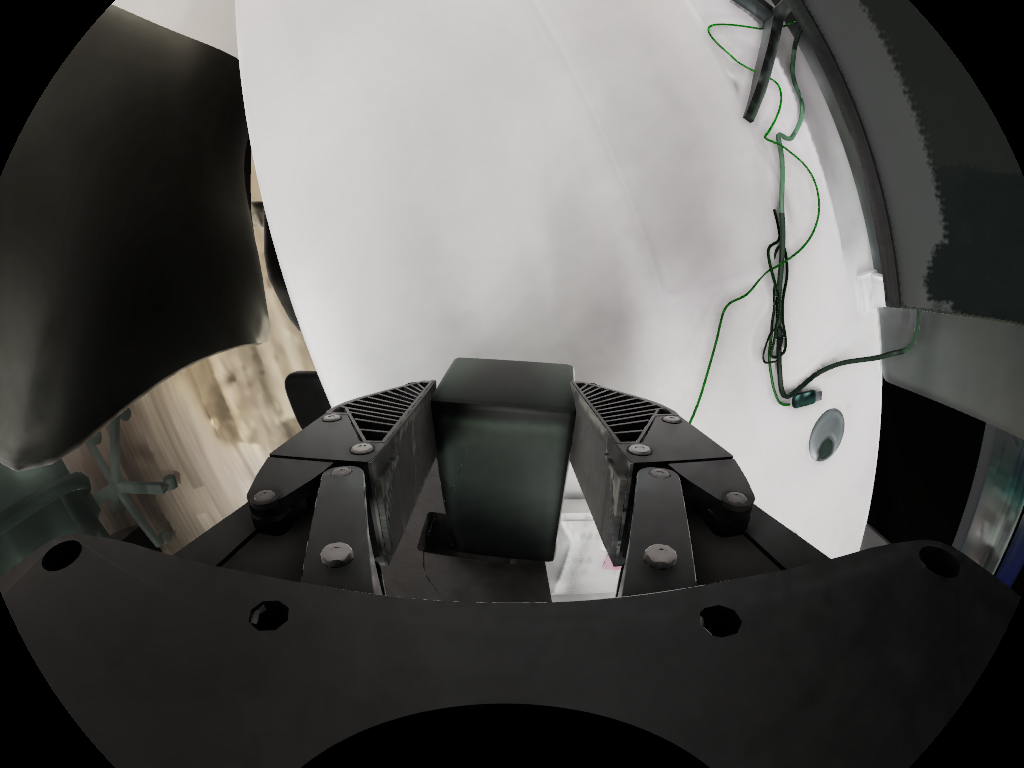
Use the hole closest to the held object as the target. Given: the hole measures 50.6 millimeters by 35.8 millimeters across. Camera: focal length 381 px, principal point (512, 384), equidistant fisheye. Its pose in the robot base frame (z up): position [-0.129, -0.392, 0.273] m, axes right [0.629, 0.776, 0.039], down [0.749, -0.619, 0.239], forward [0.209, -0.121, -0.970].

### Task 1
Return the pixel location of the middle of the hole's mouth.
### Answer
(470, 537)

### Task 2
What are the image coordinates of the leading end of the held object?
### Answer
(507, 531)

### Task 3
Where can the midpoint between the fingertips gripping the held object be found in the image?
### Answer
(502, 413)

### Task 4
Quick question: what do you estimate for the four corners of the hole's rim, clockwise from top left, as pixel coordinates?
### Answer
(427, 511), (517, 524), (521, 565), (416, 550)

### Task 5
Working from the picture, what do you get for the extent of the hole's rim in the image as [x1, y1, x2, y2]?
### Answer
[416, 511, 521, 565]

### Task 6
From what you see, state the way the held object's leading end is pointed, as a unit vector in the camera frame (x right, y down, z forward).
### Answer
[-0.01, 0.86, 0.52]

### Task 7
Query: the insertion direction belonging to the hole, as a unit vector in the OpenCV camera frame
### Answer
[-0.17, 0.96, 0.23]

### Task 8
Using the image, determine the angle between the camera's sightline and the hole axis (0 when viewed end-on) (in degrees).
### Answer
53

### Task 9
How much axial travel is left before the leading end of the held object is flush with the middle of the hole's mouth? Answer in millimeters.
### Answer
9 mm

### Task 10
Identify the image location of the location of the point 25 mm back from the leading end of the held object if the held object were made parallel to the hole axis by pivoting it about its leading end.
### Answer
(516, 489)

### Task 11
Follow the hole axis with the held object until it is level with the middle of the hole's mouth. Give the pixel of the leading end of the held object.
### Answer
(504, 546)

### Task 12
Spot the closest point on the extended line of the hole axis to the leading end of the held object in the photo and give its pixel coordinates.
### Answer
(473, 522)

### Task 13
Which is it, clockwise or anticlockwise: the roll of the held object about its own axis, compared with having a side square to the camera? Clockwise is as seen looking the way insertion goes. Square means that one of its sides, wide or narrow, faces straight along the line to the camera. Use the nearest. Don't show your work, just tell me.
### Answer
clockwise

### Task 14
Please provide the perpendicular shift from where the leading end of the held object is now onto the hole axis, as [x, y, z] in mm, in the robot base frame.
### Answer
[-13.2, -11.5, -4.1]

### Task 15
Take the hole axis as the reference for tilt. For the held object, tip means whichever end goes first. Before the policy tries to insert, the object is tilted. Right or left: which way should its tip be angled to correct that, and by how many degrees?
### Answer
Left, 8 degrees

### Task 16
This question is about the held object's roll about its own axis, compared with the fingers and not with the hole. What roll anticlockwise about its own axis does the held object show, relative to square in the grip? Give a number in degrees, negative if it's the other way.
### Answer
-8

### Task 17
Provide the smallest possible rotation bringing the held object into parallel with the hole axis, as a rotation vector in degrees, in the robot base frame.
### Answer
[-13, -11, -10]

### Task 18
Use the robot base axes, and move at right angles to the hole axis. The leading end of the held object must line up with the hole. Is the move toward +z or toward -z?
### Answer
-z

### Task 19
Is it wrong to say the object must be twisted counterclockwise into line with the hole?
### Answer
No

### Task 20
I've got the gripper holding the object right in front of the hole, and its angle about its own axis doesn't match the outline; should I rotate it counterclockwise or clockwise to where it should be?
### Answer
Rotate it 7° counterclockwise.

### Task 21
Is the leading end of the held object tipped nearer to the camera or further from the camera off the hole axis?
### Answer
further

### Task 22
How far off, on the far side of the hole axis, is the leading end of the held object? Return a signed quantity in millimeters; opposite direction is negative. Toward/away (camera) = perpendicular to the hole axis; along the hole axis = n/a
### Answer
-2

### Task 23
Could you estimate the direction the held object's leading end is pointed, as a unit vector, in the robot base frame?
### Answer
[0.74, -0.60, -0.30]
